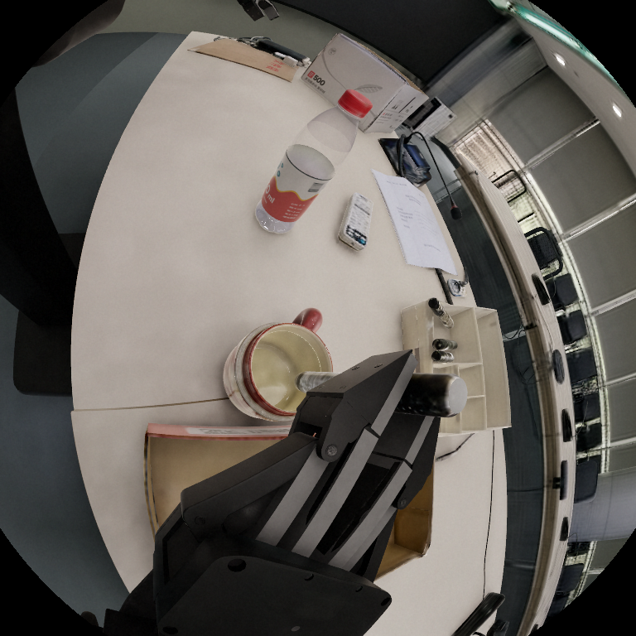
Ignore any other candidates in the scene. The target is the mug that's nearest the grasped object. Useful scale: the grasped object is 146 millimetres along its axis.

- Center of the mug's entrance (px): (294, 367)
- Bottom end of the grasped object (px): (302, 381)
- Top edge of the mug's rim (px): (281, 326)
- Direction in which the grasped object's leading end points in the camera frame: [-0.44, 0.17, 0.88]
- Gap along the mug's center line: 2.5 mm
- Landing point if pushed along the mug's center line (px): (301, 382)
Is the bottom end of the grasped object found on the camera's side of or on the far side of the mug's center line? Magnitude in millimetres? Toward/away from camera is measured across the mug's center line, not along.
2.1 mm to the far side
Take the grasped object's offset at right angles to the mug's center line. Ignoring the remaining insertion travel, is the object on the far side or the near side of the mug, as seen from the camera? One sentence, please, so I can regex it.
It is on the far side.
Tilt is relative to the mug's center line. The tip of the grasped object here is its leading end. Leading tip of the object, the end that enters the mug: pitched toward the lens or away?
Away
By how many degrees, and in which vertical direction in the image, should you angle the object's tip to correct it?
8° down
